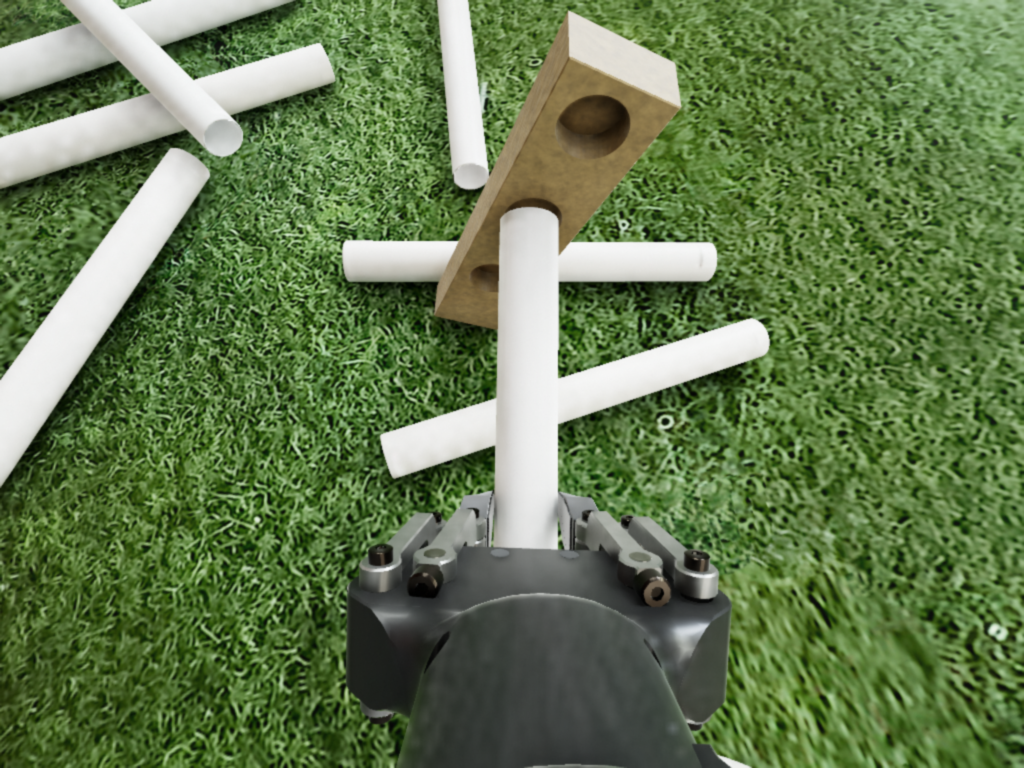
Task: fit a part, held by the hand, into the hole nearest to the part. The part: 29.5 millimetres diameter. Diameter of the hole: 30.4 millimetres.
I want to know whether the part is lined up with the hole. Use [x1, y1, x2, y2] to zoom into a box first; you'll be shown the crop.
[380, 130, 690, 440]
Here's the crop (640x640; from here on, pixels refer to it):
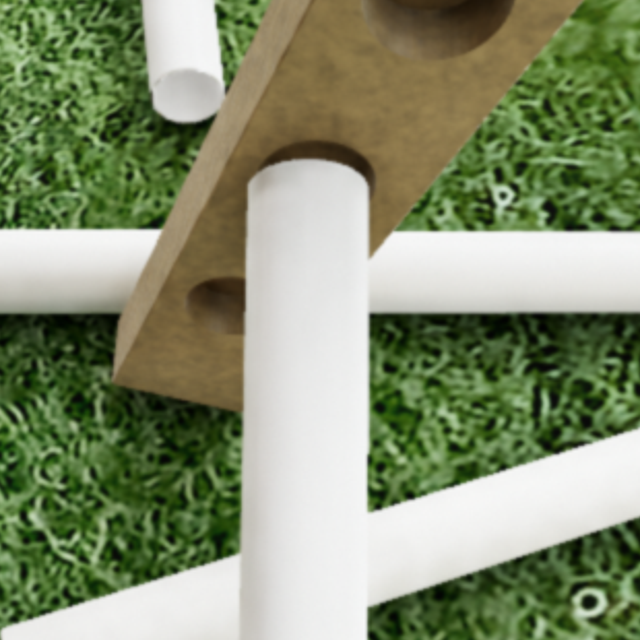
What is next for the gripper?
Swing the part's tail end 14° toward the viewer, pivoting on its leading end. Move the part 1.9 mm to the right and 3.4 mm away from the viewer. Then push it straight in.
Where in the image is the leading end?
(307, 189)
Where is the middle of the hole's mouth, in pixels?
(315, 184)
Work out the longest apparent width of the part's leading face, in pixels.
120
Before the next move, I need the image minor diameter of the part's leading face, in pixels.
58
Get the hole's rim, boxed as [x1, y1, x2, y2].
[255, 140, 376, 224]
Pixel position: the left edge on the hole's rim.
(255, 184)
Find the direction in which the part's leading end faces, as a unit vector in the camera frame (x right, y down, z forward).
[0.02, -0.99, 0.14]
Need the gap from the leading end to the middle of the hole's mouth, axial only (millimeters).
4.3
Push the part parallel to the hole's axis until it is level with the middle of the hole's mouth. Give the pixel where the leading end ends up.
(308, 175)
